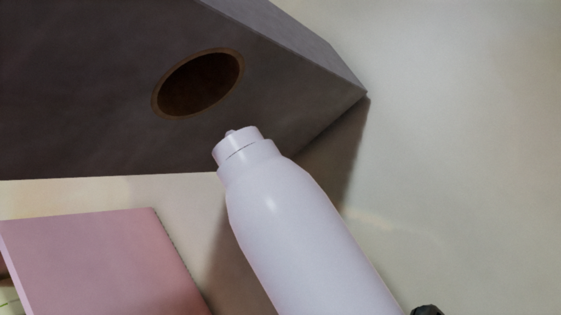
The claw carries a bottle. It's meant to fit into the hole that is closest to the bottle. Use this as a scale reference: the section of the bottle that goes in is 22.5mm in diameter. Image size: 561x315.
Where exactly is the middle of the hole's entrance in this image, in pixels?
(200, 86)

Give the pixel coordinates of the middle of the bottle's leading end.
(228, 131)

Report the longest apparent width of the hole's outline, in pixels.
91 px

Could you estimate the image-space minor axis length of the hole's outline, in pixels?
50 px

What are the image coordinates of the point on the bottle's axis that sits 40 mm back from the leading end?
(317, 276)

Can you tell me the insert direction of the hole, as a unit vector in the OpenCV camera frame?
[-0.53, -0.79, 0.29]

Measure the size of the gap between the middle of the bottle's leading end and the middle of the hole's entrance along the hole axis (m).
0.0148 m

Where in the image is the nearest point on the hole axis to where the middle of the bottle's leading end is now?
(228, 131)

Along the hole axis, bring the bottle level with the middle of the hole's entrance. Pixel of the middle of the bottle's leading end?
(199, 86)

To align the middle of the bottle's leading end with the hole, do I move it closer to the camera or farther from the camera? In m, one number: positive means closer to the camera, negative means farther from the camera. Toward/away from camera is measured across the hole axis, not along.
-0.0002

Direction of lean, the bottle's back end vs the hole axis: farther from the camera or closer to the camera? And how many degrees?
farther, 4 deg

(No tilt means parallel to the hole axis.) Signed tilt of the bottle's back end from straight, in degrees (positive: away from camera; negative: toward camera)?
+4°

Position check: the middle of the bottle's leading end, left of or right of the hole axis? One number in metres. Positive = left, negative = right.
0.0001
